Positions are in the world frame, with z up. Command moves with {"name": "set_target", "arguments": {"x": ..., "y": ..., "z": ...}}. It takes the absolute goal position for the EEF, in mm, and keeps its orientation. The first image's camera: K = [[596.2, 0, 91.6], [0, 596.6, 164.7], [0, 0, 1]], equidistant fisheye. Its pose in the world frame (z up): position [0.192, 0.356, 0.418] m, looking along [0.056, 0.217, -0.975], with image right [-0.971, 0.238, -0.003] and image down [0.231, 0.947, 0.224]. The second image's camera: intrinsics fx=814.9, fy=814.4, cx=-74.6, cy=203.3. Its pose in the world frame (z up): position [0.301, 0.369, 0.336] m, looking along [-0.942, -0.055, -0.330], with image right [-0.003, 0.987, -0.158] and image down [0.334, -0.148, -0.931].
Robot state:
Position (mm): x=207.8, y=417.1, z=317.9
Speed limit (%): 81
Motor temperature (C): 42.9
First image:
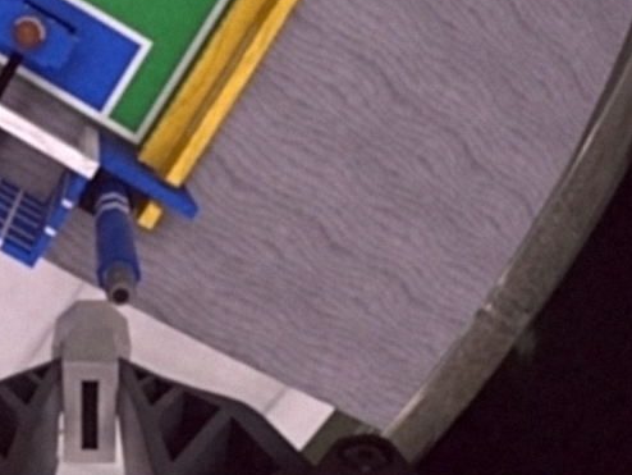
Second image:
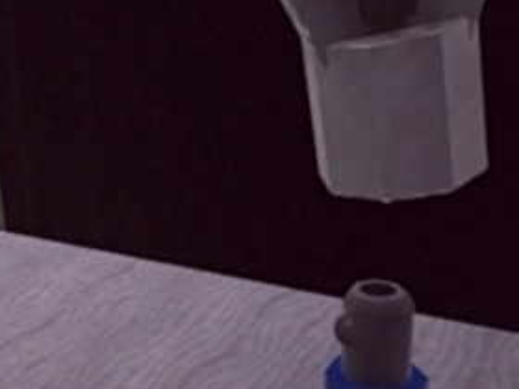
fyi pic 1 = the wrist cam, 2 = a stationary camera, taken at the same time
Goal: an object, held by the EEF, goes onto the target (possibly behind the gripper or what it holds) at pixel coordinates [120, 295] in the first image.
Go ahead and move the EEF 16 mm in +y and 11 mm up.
{"name": "set_target", "arguments": {"x": 207.8, "y": 433.1, "z": 328.9}}
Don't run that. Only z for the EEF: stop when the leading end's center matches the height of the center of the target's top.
{"name": "set_target", "arguments": {"x": 207.8, "y": 417.1, "z": 298.8}}
